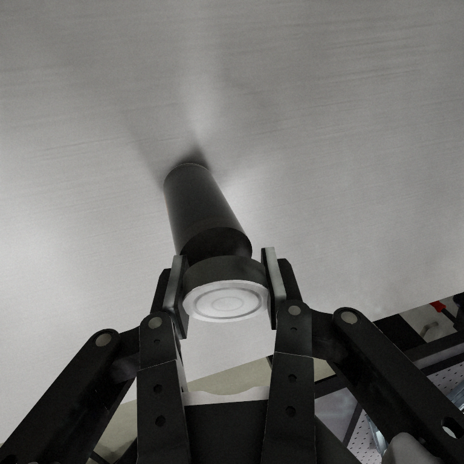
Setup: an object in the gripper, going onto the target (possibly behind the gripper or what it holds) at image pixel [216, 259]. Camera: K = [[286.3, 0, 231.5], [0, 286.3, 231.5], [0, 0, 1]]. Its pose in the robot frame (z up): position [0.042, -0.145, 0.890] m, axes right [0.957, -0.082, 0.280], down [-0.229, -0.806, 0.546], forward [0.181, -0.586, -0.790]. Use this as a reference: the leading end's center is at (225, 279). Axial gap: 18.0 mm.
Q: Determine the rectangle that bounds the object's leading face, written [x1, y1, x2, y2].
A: [183, 255, 267, 298]

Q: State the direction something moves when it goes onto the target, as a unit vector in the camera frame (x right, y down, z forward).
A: [-0.28, -0.55, 0.79]

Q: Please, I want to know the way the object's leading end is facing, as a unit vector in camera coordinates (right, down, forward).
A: [-0.08, -0.77, 0.63]

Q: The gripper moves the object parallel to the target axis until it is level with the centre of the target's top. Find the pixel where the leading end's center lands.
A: (216, 256)

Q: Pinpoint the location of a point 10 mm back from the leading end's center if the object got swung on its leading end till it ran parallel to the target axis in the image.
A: (231, 294)

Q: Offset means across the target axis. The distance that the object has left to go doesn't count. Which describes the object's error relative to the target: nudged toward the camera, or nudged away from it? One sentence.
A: It's nudged toward the camera.

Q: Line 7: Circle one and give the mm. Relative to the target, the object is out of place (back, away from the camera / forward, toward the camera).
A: Forward, toward the camera, 1.5 mm

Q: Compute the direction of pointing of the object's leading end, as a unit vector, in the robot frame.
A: [0.22, 0.26, -0.94]

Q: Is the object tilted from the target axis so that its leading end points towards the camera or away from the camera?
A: towards

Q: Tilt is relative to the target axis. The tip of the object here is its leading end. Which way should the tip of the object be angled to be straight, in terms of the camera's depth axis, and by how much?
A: Away from the camera, 13.2°

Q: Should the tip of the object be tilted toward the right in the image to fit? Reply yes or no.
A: no

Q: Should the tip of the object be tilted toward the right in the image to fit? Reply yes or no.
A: no

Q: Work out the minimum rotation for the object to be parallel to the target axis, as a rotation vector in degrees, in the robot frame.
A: [-15, 13, 0]
